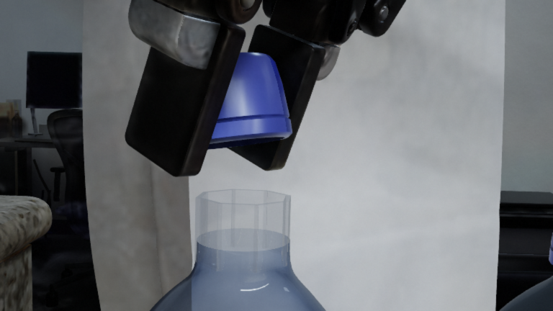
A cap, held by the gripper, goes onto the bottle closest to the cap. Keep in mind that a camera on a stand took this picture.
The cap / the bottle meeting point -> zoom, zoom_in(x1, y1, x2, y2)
zoom_in(100, 0, 340, 240)
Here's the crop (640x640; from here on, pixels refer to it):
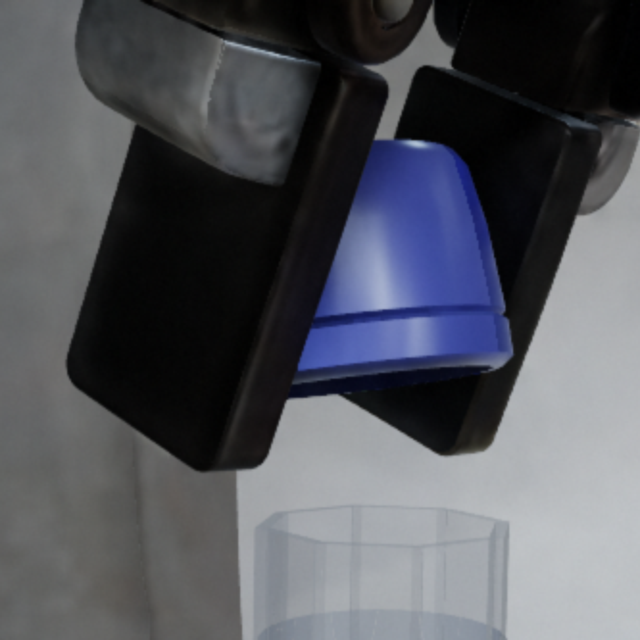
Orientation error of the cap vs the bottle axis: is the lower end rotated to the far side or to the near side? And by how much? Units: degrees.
Near side, 8 degrees
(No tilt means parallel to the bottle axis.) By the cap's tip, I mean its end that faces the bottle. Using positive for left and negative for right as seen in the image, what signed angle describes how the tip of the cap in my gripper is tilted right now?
-8°
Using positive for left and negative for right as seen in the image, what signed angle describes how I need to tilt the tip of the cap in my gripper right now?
8°
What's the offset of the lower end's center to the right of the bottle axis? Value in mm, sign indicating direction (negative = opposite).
-3.3
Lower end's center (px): (355, 384)
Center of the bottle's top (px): (386, 524)
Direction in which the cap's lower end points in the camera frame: [0.12, 0.99, -0.03]
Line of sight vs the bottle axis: 81 degrees
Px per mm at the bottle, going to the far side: 1.6
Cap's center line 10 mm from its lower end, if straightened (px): (357, 283)
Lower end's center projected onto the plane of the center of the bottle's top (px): (352, 525)
